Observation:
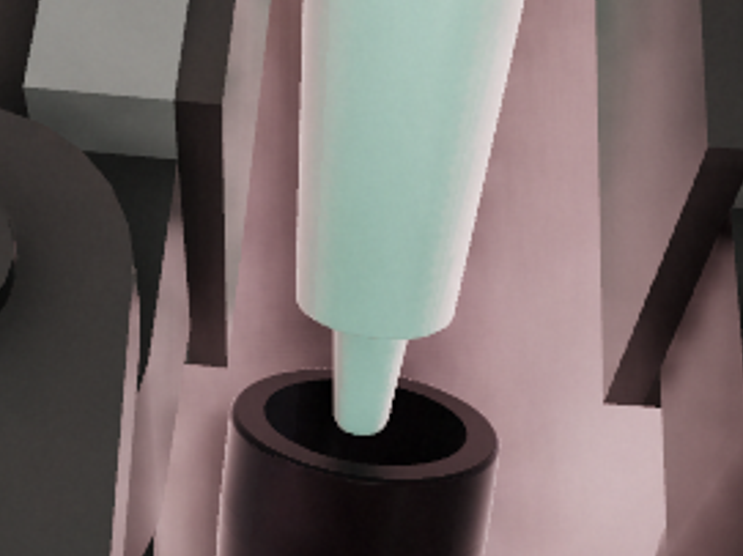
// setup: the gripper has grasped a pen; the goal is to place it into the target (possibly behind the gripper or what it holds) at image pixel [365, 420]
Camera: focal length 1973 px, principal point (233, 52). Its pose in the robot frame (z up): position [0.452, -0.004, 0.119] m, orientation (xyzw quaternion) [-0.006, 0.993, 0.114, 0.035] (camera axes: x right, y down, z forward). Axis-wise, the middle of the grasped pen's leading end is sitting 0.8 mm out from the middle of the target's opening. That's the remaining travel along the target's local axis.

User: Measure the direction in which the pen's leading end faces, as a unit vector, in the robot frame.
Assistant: [0.09, 0.99, -0.09]
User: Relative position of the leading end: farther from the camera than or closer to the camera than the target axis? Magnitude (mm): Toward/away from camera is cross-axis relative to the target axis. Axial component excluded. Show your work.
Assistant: Leading end at (359, 428), target at (365, 420)
Gap along the axis ≈ 0.8 mm
Pushed straight in, it lands at (357, 440)
Its miss has a component of 21.1 px closer to the camera
Scale that way ≈ 6.93 px/mm
Offset = 21.1 / 6.93 = 3.0 mm
So: closer, 3.0 mm
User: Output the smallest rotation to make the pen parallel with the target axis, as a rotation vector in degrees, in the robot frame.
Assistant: [5, -1, -1]
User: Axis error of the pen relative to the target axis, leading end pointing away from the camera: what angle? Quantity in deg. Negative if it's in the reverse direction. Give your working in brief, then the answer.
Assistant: Leading end at (359, 428)
20 mm back along its center line: (399, 106)
If it were straight, that would be at (402, 97)
The difference has a component of 7.8 px closer to the camera
At about 4.45 px/mm, that's 7.8 / 4.45 = 1.8 mm
Its tail end leans asin(1.8 / 20) = 5° that way, so its leading end points farther from the camera
So: 5
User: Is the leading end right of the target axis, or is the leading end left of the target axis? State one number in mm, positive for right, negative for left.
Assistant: -0.3
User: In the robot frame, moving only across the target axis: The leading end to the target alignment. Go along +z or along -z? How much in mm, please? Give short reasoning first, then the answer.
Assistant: Move right ≈ 0.3 mm, along [-0.99, 0.10, 0.05]
Move farther from the camera ≈ 3.0 mm, along [-0.05, 0.01, -1.00]
z: 0.3 × 0.05 + 3.0 × -1.0 = -3.0 mm
So: -z, 3.0 mm
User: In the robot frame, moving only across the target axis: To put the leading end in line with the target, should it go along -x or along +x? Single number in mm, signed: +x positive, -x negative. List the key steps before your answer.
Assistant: Move right ≈ 0.3 mm, along [-0.99, 0.10, 0.05]
Move farther from the camera ≈ 3.0 mm, along [-0.05, 0.01, -1.00]
x: 0.3 × -0.99 + 3.0 × -0.05 = -0.4 mm
So: -0.4
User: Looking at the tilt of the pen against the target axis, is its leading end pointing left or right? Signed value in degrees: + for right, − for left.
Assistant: 0
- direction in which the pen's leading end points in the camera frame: [-0.09, 0.94, 0.32]
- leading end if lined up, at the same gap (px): (366, 408)
